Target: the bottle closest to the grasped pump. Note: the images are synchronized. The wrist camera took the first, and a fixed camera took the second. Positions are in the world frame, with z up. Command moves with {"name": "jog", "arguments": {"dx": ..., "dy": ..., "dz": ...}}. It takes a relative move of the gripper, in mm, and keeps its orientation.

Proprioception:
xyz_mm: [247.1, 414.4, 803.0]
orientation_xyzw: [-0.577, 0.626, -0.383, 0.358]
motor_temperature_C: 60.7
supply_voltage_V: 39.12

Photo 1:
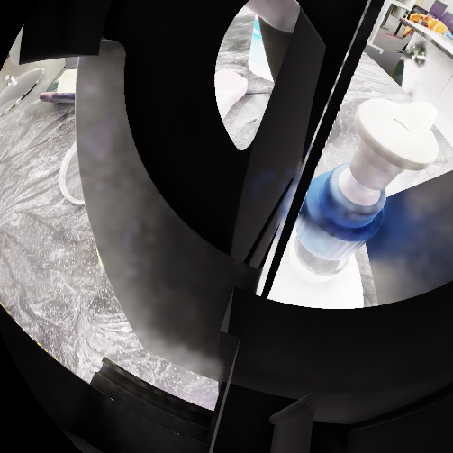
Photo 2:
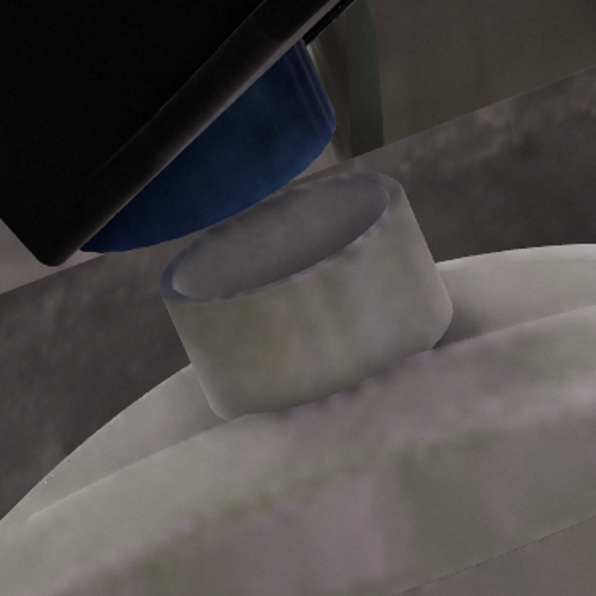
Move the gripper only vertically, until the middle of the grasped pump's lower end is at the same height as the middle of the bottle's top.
{"name": "jog", "arguments": {"dx": 0.0, "dy": 0.0, "dz": -7.5}}

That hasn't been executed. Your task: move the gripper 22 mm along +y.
{"name": "jog", "arguments": {"dx": 0.0, "dy": 22.0, "dz": 0.0}}
